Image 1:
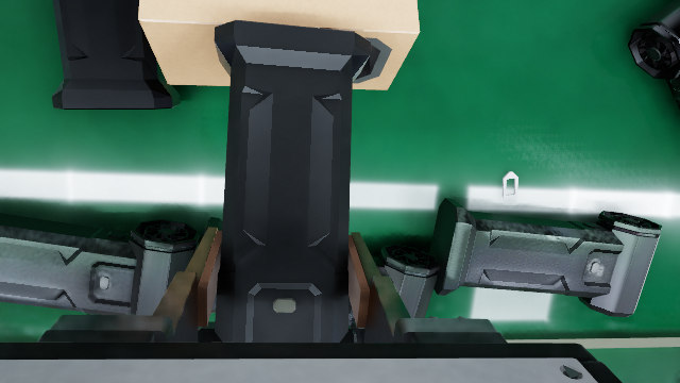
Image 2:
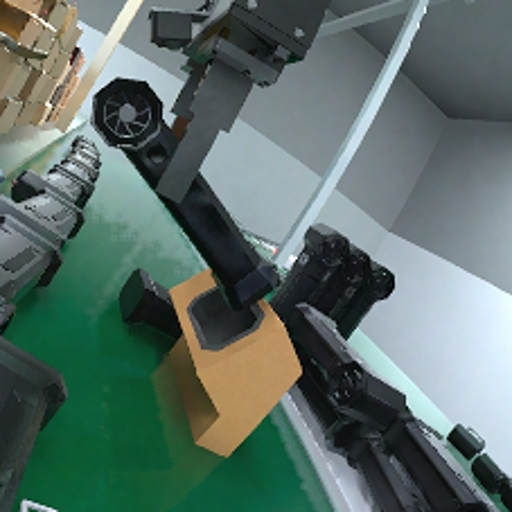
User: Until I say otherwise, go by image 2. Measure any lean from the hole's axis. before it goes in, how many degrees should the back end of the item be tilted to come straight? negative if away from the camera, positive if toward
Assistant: +3°
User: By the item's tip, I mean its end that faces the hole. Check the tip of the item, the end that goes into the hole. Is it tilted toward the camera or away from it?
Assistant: Toward the camera
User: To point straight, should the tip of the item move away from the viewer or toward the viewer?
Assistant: away
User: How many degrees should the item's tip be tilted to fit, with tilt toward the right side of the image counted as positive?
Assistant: -8°
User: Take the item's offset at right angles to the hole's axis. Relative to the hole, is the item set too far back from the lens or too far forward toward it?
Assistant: Too far back from the lens, 11 mm.
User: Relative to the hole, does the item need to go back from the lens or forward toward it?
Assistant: Forward toward the lens, 11 mm.
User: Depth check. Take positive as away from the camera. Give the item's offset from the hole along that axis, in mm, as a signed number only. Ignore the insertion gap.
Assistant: +11
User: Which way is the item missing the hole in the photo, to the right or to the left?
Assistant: It's missing it to the right.
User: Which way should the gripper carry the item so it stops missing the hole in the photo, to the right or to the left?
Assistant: It should carry it to the left.
